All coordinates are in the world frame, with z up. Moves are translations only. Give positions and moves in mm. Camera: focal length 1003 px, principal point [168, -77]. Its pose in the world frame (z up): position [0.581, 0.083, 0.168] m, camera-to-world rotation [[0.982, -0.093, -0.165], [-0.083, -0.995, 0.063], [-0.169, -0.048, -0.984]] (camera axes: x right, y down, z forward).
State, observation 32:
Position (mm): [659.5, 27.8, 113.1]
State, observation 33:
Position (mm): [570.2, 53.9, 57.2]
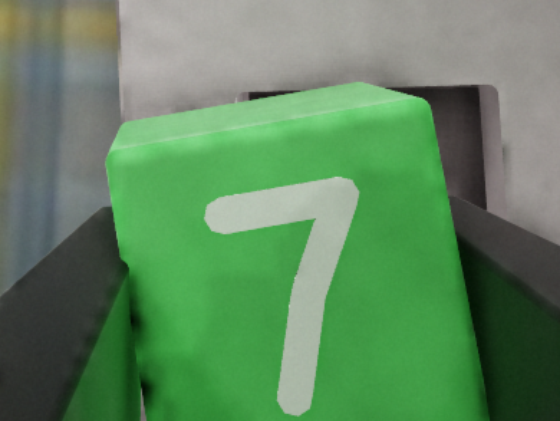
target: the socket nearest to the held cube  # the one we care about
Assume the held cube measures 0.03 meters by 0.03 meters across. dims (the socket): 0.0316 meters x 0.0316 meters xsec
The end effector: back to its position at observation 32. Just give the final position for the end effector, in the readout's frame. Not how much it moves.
[659.5, 27.8, 113.1]

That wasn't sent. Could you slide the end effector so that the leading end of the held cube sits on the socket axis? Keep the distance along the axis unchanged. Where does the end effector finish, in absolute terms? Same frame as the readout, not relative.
[582.7, 53.0, 57.2]

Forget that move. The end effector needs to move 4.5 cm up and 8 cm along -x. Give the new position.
[490.2, 53.9, 102.2]
